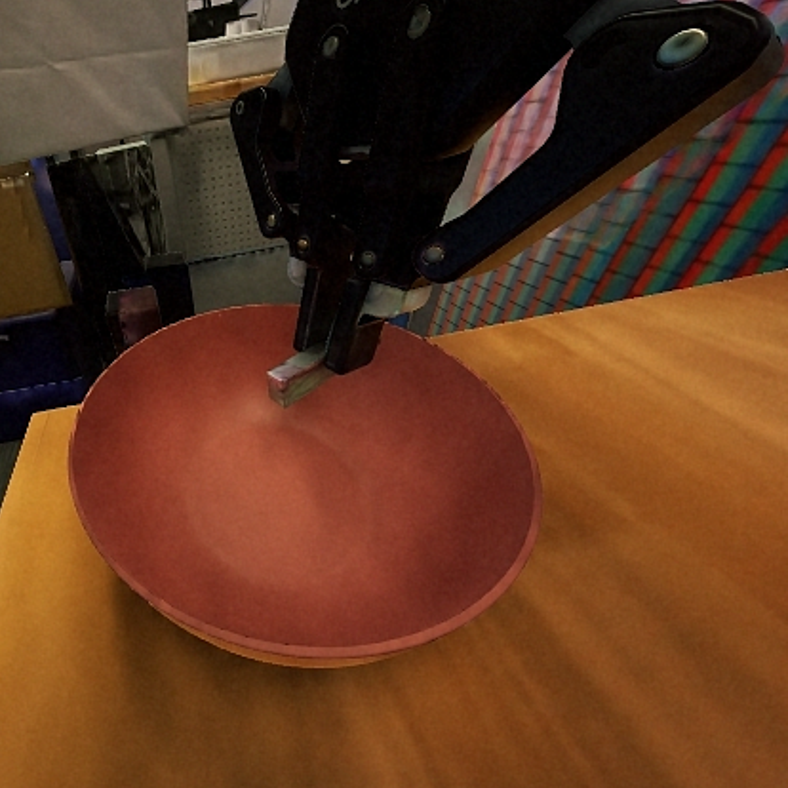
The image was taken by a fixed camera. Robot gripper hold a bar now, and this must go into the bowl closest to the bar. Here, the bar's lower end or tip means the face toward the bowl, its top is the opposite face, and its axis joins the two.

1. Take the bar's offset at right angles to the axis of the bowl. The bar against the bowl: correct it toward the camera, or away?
toward the camera
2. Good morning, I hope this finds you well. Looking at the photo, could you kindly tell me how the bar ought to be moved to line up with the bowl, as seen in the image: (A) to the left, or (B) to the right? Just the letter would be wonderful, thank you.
A
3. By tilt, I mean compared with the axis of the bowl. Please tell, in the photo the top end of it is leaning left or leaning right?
left
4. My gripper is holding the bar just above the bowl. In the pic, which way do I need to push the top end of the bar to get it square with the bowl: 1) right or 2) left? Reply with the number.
1
